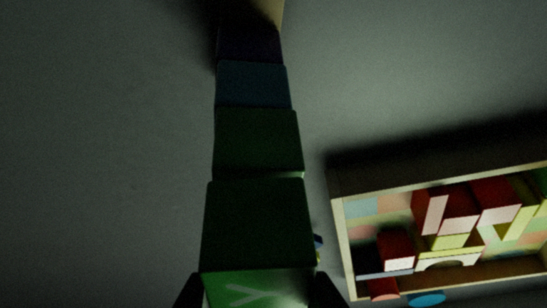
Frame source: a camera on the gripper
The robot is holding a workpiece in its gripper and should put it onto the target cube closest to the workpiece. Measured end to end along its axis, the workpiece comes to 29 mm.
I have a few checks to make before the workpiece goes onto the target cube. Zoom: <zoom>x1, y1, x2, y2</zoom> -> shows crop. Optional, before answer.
<zoom>140, 108, 340, 308</zoom>
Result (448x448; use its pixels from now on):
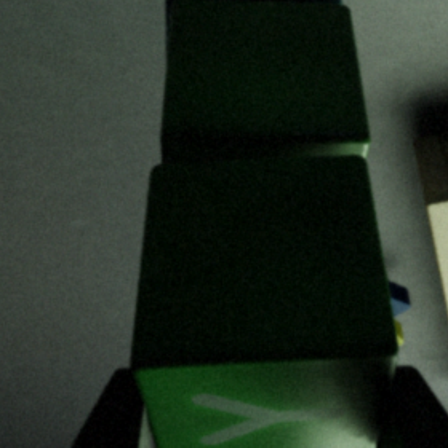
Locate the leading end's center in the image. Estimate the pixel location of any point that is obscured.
[262, 222]
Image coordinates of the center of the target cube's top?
[262, 199]
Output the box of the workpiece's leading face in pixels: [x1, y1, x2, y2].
[148, 150, 367, 283]
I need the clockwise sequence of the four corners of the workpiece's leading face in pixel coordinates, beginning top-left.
[148, 160], [367, 150], [356, 273], [173, 283]
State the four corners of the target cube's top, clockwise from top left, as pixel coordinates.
[158, 135], [374, 138], [345, 250], [166, 251]
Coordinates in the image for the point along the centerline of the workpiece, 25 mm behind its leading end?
[268, 384]
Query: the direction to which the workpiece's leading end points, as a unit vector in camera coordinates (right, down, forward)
[-0.06, -0.69, 0.72]
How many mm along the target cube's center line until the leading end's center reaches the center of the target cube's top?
3.9 mm
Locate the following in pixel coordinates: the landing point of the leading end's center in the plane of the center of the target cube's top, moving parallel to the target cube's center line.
[261, 200]
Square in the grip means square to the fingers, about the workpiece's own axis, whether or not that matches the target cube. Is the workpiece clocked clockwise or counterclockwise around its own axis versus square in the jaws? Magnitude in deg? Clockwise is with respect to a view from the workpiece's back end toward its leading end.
counterclockwise, 5°
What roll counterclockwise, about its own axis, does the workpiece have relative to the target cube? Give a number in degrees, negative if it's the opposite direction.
+5
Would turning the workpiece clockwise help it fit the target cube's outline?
Yes.
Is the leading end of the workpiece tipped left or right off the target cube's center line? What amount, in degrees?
0°
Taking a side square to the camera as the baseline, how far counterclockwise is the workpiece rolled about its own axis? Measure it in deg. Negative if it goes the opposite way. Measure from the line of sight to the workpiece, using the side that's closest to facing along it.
+1
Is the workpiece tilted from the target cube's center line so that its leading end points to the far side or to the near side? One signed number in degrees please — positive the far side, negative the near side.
+4
